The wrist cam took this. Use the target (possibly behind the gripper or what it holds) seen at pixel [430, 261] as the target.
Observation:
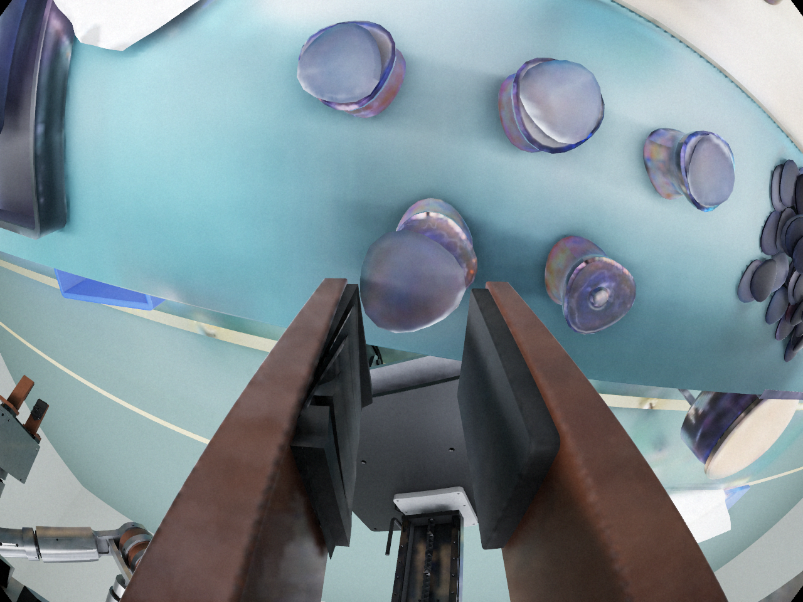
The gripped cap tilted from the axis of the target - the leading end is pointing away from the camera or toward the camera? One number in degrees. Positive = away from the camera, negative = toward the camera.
8

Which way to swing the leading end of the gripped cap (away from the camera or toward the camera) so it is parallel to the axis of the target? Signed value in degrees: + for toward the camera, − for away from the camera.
8

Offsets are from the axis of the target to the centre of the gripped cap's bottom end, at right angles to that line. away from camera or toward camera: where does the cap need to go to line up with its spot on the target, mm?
away from camera, 2.0 mm

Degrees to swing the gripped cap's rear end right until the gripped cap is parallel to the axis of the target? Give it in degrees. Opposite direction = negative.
-5

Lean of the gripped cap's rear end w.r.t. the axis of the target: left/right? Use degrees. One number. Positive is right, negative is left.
5

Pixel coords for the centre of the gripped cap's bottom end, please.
x=409, y=282

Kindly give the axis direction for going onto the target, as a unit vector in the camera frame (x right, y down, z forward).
[0.11, -0.44, 0.89]

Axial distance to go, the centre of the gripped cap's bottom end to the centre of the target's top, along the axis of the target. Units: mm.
19.6 mm

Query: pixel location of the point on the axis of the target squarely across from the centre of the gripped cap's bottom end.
x=426, y=295

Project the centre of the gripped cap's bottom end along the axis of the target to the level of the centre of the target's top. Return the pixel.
x=417, y=251
